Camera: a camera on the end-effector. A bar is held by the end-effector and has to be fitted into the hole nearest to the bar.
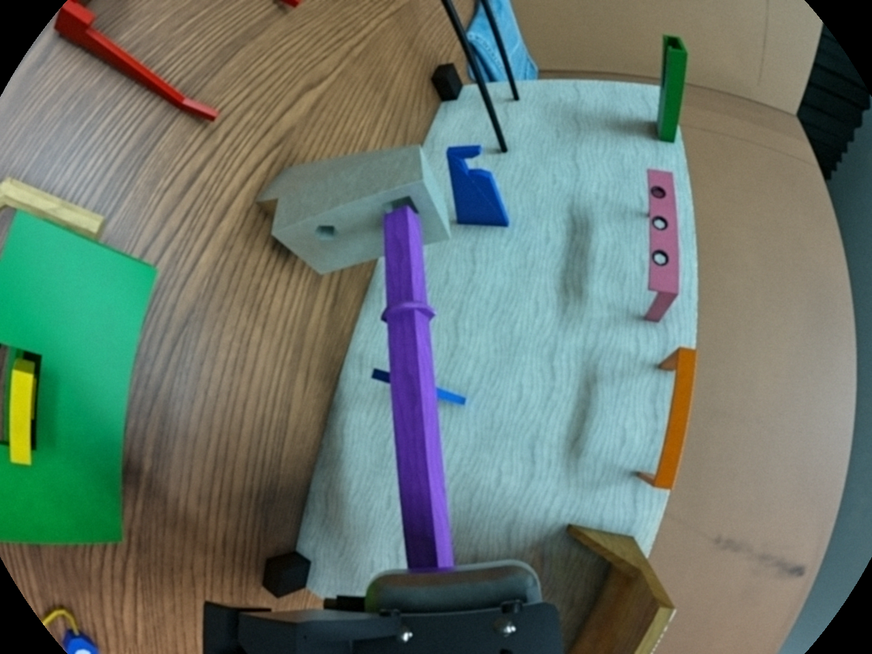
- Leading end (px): (402, 217)
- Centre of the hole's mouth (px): (400, 208)
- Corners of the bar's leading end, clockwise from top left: (383, 214), (407, 204), (420, 219), (397, 228)
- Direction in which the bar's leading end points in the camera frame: [-0.09, -0.94, 0.34]
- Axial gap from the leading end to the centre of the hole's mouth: 2.6 mm
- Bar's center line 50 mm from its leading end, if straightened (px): (407, 304)
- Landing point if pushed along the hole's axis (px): (401, 213)
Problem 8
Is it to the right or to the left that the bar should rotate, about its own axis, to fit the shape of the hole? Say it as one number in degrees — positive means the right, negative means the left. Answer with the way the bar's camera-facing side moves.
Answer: 8
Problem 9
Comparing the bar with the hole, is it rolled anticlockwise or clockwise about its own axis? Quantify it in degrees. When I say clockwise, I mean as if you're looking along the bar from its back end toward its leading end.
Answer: Anticlockwise, 8°
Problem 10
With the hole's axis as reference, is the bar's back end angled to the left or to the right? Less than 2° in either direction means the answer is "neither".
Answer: neither
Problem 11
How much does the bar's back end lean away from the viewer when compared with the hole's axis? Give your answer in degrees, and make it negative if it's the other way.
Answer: 1
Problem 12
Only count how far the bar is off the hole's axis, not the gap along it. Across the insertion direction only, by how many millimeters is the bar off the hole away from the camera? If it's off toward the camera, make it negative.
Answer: +3.6 mm
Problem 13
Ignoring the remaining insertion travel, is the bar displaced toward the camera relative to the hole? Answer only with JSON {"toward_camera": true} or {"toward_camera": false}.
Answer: {"toward_camera": false}
